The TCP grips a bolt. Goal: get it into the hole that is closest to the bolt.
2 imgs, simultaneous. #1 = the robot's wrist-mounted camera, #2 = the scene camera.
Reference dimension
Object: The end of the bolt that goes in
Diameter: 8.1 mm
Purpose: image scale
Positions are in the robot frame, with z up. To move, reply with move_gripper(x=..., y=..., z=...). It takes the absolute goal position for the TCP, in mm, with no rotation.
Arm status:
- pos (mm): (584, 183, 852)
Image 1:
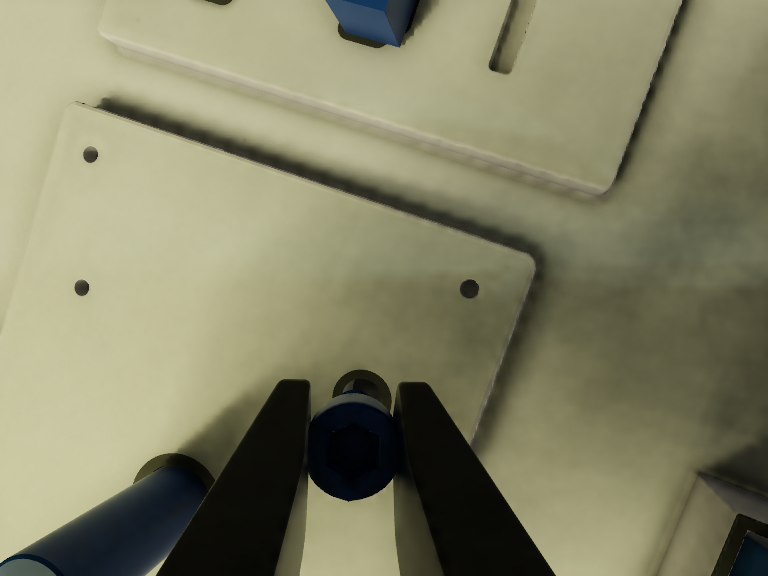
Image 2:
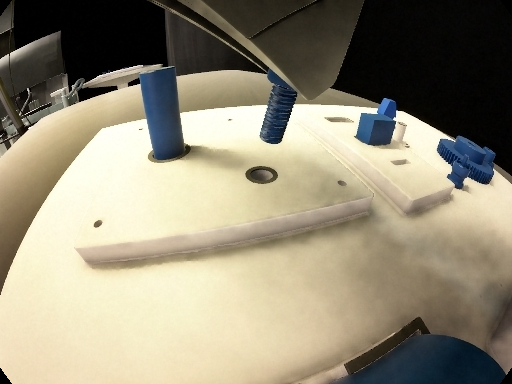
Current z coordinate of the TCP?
852 mm

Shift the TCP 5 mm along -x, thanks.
move_gripper(x=579, y=183, z=852)
